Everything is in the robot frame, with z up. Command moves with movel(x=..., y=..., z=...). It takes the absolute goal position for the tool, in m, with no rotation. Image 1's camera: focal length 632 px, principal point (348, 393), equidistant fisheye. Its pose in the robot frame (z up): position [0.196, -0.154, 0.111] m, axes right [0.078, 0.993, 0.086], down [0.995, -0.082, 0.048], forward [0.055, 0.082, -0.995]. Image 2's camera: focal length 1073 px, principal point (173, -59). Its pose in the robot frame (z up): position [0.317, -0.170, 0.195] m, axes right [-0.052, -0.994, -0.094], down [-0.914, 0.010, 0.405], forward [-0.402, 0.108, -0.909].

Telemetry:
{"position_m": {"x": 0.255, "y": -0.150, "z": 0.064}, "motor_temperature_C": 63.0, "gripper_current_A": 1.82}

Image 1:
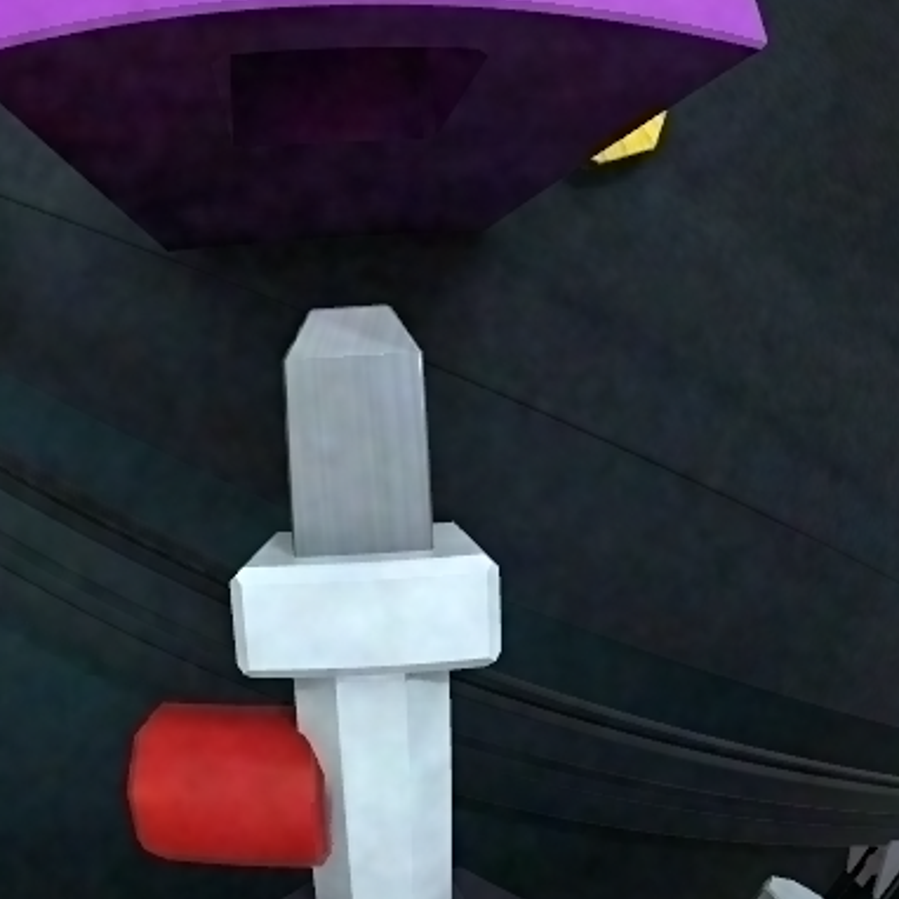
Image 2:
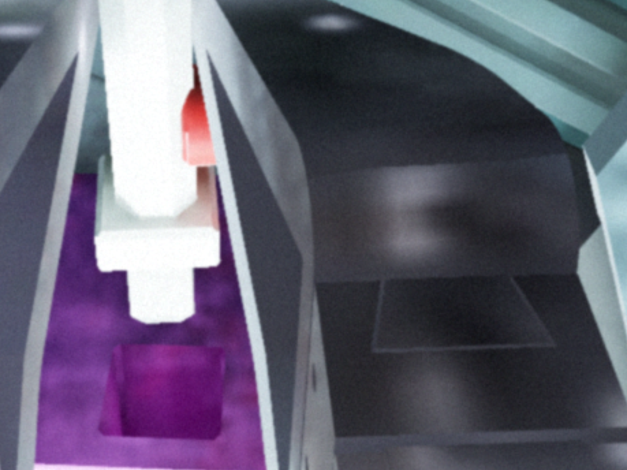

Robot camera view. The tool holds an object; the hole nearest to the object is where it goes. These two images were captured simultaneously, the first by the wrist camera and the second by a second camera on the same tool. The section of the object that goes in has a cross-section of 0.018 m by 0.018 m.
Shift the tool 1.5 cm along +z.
movel(x=0.255, y=-0.150, z=0.079)

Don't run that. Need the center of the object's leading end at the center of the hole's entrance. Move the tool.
movel(x=0.237, y=-0.149, z=0.064)
